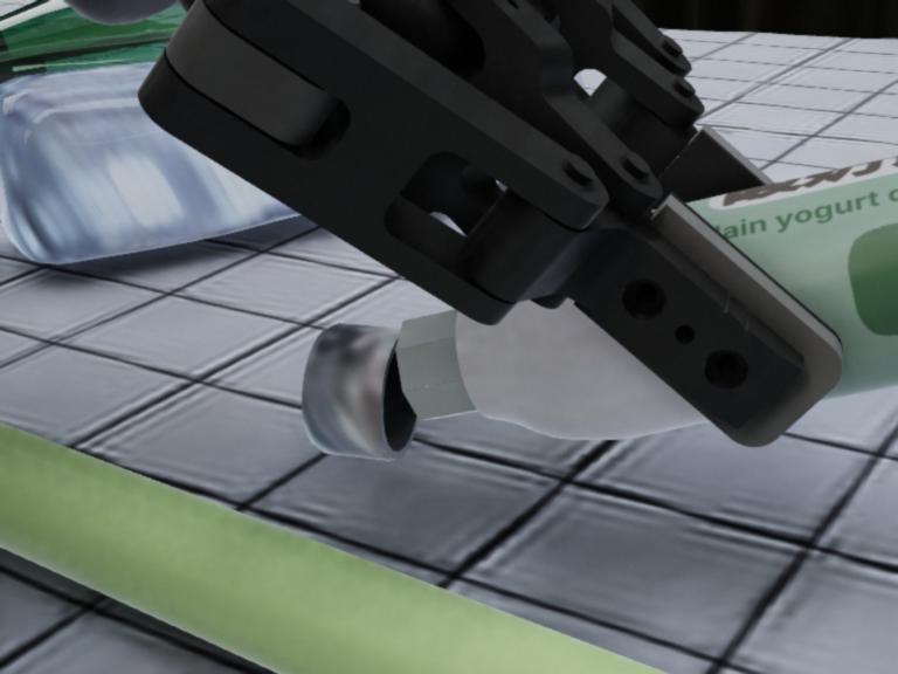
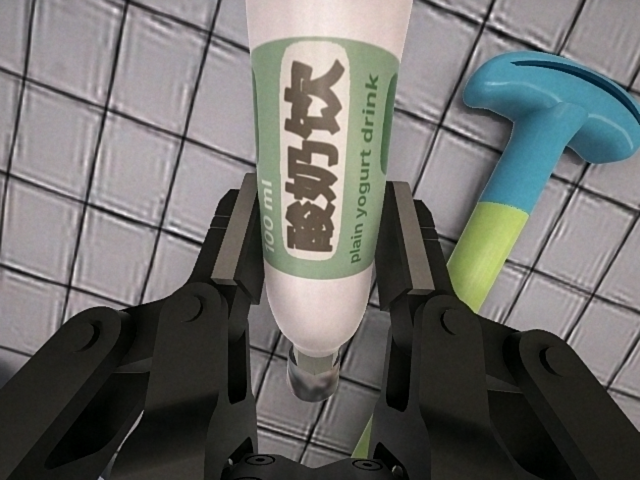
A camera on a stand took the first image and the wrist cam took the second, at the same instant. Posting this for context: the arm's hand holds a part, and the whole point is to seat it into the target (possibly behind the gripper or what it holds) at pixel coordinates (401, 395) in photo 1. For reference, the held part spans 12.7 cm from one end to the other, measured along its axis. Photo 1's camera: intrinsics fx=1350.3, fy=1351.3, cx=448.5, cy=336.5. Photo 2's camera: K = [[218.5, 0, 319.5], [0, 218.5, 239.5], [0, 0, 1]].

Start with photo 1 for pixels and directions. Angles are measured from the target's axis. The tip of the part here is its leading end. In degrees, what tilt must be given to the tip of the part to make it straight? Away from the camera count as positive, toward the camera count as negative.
-7°
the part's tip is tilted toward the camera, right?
no
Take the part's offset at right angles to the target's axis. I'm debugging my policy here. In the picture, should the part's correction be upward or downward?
Downward
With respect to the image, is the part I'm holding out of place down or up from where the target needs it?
up
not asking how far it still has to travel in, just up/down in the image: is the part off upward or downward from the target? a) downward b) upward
b
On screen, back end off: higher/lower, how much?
Higher, 15°
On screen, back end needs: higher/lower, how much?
Lower, 15°
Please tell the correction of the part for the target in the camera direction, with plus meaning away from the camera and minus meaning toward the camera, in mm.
+3 mm
